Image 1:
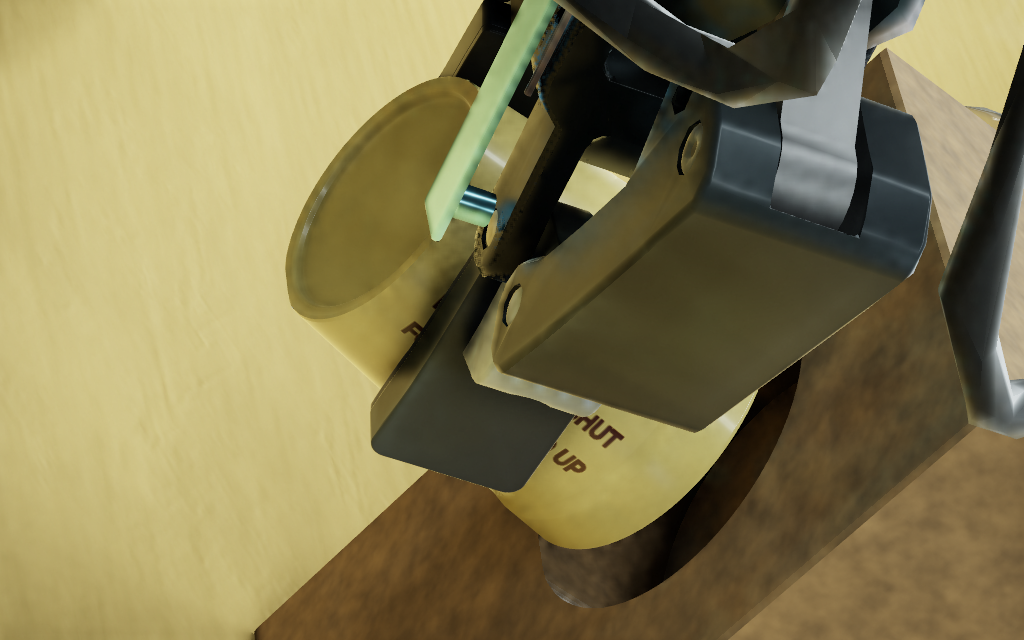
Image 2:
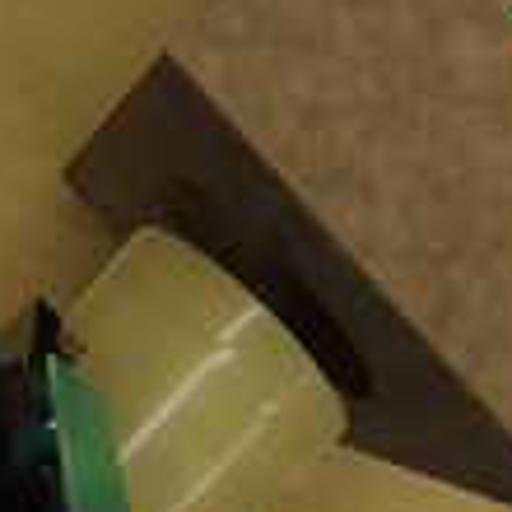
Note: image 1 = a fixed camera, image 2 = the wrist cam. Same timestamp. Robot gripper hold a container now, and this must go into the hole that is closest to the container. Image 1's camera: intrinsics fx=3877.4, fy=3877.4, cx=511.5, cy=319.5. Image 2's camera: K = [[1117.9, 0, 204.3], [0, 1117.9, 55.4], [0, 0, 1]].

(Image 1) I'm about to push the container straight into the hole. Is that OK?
Not yet. Swing the container's tail end 2° toward the bottom of the picture and 3° further from the camera, pivoting on its leading end. Move the container 2.9 mm toward the bottom of the picture and 3.6 mm further from the camera. Then slide it straight in.
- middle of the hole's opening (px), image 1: (666, 439)
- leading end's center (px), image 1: (647, 401)
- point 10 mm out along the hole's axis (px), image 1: (614, 404)
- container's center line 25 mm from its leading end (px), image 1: (519, 308)
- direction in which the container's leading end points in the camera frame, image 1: [0.70, 0.51, 0.51]
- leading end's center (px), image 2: (238, 328)
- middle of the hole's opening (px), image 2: (258, 286)
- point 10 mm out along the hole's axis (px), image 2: (215, 328)
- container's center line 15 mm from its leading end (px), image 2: (173, 398)
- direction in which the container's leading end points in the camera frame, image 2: [0.68, -0.64, 0.35]
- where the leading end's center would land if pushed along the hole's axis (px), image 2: (272, 294)
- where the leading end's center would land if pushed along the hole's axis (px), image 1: (689, 429)
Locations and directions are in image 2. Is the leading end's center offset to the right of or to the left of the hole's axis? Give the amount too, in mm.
2.6 mm right
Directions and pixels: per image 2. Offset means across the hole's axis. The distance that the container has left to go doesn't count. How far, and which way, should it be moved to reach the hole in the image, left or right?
2.6 mm left
